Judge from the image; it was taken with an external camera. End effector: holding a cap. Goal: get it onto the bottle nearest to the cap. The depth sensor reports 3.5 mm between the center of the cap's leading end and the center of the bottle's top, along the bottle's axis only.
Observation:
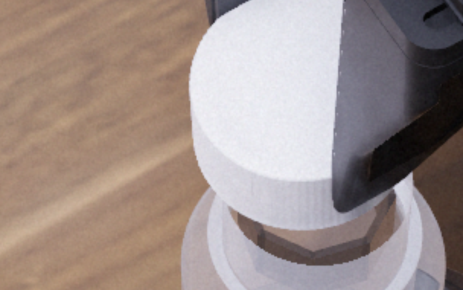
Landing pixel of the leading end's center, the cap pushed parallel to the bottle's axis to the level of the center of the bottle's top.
[302, 143]
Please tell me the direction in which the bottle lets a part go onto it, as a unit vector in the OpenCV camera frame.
[-0.01, 0.52, 0.85]
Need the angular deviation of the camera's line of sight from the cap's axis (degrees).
29 degrees
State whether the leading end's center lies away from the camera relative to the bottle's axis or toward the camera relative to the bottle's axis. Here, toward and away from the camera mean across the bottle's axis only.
away
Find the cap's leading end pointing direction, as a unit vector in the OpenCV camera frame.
[0.04, 0.48, 0.88]
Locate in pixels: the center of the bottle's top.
[317, 189]
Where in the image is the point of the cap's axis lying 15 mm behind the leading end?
[301, 88]
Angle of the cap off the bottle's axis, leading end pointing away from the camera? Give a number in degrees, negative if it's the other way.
3
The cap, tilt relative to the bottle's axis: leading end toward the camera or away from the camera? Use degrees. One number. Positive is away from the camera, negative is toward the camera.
3
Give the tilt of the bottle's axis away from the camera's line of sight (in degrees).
30 degrees
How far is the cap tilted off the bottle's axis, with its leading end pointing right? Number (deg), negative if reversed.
2
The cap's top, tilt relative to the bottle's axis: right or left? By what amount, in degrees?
left, 2 degrees
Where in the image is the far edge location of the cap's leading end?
[308, 36]
